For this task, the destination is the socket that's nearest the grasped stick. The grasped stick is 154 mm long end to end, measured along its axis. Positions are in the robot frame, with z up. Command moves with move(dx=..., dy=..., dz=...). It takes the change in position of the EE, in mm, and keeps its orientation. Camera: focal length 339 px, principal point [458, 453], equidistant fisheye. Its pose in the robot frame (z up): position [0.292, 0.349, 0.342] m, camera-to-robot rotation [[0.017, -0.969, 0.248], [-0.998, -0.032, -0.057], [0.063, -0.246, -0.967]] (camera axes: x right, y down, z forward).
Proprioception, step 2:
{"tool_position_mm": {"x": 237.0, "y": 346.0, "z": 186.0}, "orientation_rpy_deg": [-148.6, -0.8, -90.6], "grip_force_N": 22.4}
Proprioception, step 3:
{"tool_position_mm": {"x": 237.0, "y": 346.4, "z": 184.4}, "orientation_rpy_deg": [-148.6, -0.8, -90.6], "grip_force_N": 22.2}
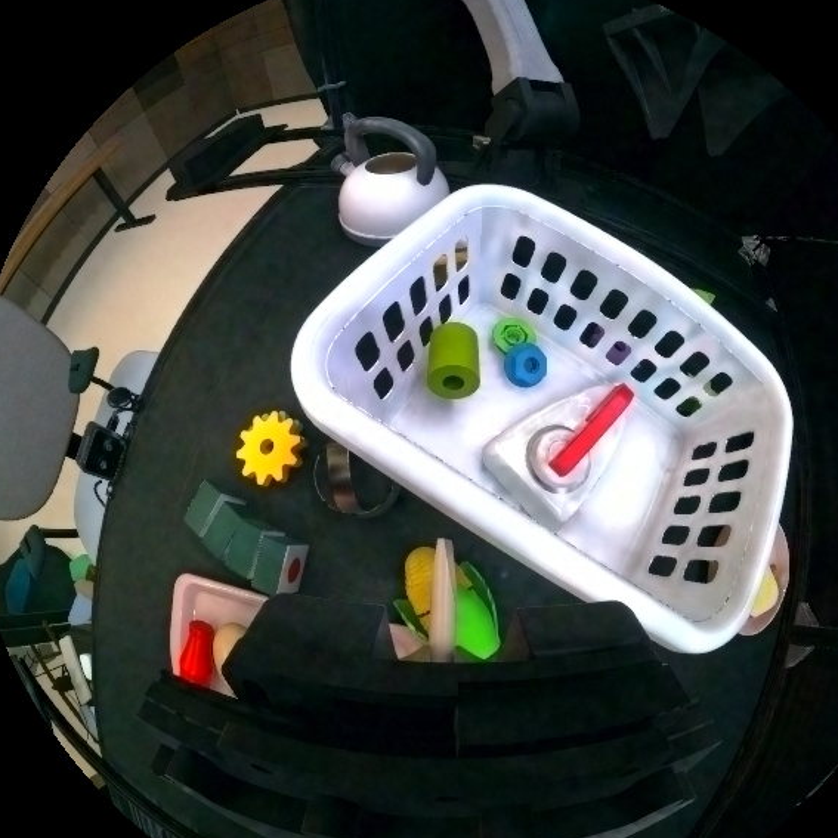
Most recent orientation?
[-148.6, -0.8, -90.6]
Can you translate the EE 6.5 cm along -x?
move(dx=-65.0, dy=0.0, dz=0.0)
